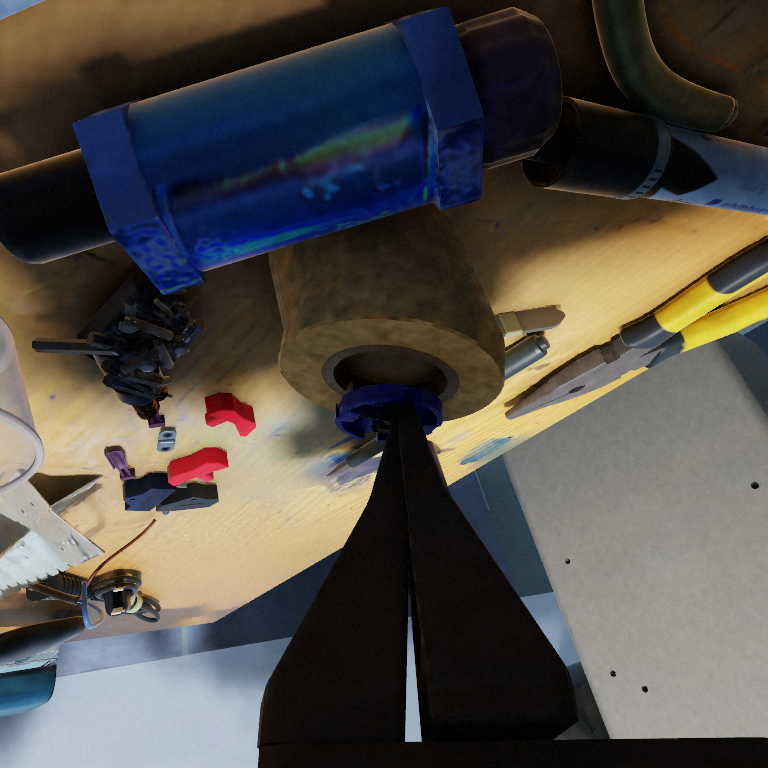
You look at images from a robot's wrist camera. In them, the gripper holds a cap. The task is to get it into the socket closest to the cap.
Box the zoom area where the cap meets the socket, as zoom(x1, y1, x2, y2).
zoom(270, 240, 510, 480)
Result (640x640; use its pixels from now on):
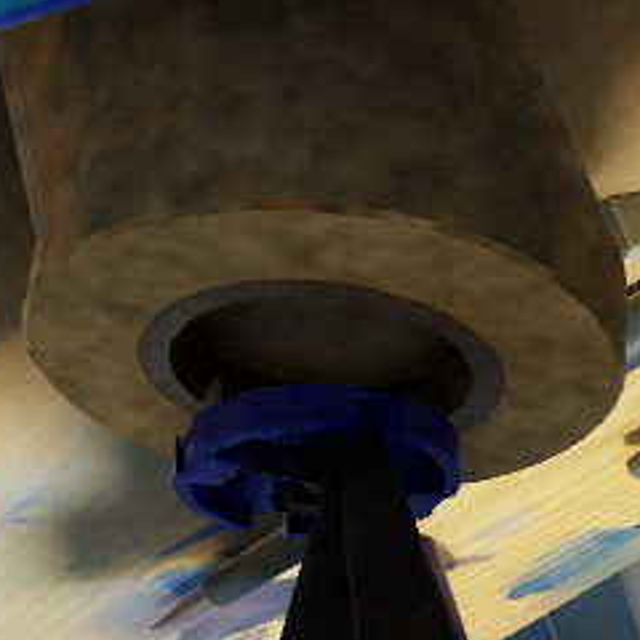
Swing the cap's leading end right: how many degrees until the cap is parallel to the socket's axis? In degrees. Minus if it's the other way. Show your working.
Leading end at (316, 402)
10 mm back along its center line: (317, 498)
If it were straight, that would be at (306, 498)
The difference has a component of 11.7 px right
At about 10.66 px/mm, that's 11.7 / 10.66 = 1.1 mm
Its tail end leans asin(1.1 / 10) = 6° that way, so its leading end points left
Answer: 6
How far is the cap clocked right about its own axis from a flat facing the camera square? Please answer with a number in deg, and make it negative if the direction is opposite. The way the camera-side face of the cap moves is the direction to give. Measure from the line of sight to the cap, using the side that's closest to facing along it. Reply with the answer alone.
24
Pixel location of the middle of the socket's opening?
(320, 374)
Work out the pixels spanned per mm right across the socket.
10.3
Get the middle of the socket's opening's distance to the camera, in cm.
15.2 cm
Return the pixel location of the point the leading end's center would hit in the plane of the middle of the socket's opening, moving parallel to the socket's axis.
(318, 376)
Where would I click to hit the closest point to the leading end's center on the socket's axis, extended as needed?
(317, 400)
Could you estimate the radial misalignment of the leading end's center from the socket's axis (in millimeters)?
0.6
